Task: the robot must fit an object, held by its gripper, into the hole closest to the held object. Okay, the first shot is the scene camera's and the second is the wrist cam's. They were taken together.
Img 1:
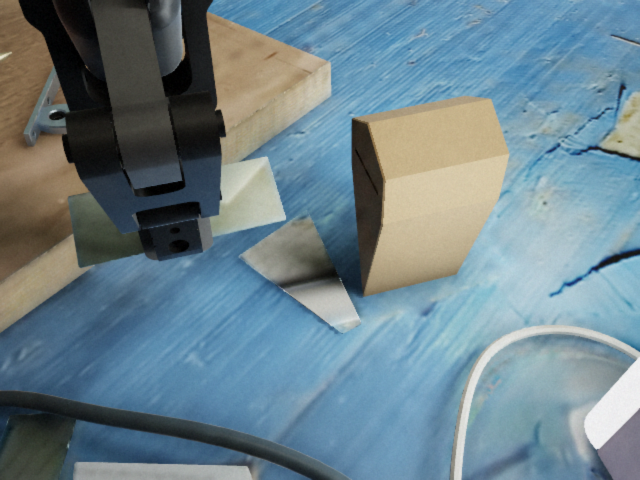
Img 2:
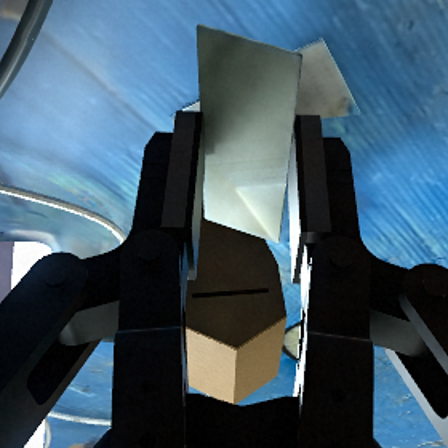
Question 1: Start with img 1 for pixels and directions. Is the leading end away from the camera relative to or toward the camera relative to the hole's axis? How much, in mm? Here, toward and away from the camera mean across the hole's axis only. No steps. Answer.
3.6 mm away
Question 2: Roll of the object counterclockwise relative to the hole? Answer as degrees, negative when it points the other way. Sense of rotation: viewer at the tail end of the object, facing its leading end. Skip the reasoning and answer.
-29
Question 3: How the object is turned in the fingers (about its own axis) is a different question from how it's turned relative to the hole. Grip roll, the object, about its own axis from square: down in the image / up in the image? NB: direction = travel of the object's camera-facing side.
Down
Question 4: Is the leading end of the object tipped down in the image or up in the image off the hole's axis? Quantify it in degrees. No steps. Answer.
0°
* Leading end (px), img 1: [277, 187]
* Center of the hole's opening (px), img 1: [366, 170]
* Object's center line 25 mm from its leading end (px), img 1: [207, 202]
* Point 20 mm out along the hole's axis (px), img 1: [311, 181]
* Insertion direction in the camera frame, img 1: [0.96, -0.22, 0.16]
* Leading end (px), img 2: [241, 230]
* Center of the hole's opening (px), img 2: [230, 293]
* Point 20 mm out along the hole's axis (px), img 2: [231, 259]
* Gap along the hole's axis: 31.5 mm
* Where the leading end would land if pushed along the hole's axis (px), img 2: [238, 287]
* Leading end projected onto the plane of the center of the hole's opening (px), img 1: [363, 169]
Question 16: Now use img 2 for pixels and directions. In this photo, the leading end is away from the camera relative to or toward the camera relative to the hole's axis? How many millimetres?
2.5 mm away
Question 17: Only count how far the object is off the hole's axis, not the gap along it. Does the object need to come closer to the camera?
Yes.
